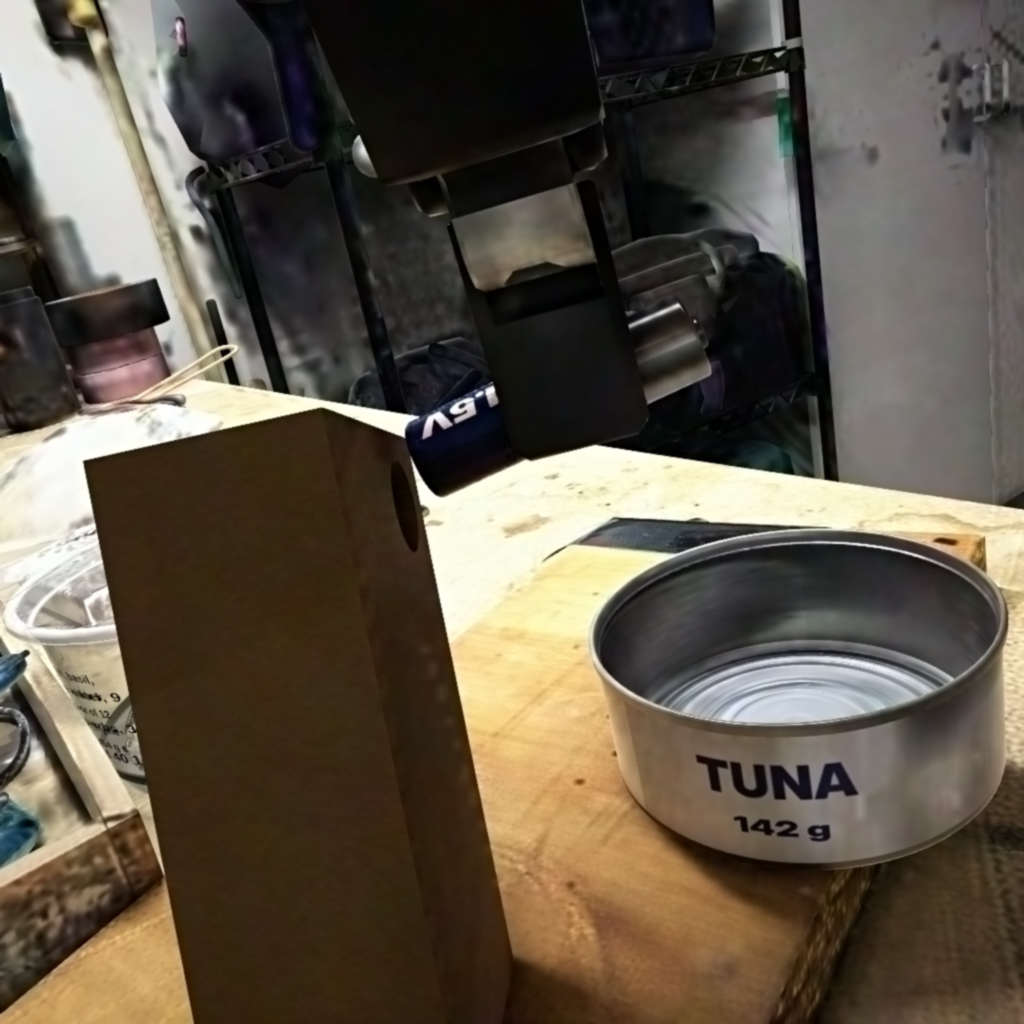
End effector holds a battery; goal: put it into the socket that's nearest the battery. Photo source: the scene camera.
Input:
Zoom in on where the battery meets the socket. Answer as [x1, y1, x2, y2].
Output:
[310, 280, 780, 750]
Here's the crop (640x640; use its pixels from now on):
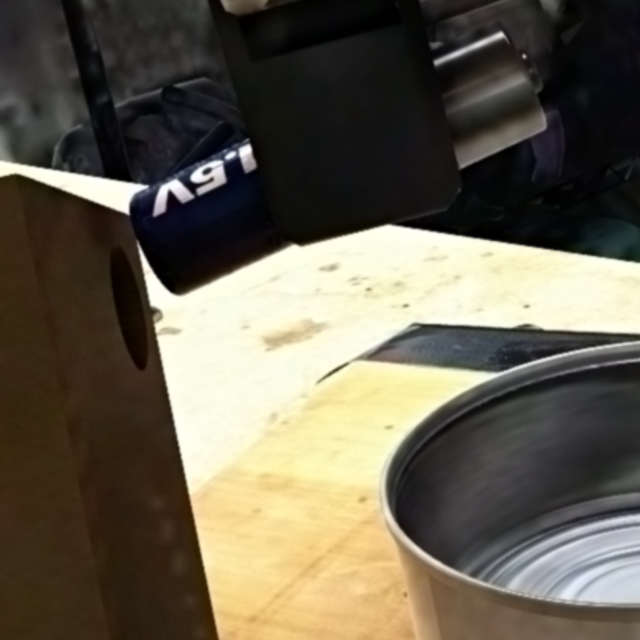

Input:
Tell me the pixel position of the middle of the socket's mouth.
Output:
(129, 307)

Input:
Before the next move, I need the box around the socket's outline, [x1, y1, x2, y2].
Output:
[110, 243, 148, 370]

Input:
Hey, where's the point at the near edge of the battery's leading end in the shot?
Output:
(139, 250)

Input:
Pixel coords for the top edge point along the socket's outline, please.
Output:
(115, 243)

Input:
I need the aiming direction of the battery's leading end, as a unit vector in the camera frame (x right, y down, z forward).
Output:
[-0.89, 0.40, 0.20]

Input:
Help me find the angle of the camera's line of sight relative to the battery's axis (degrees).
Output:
75

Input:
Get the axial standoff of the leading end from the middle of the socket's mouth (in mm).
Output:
5.3

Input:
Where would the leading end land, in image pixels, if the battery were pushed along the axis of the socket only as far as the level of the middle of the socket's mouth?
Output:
(113, 255)

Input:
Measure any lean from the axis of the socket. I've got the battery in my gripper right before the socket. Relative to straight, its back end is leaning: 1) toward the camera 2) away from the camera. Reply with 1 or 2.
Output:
1

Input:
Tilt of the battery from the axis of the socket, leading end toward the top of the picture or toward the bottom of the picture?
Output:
down

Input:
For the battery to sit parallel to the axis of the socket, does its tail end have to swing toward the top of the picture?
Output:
no

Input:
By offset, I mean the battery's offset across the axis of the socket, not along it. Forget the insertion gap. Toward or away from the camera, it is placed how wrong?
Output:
Too much toward the camera

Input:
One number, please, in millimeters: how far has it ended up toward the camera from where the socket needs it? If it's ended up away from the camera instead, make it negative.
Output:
+2.8 mm
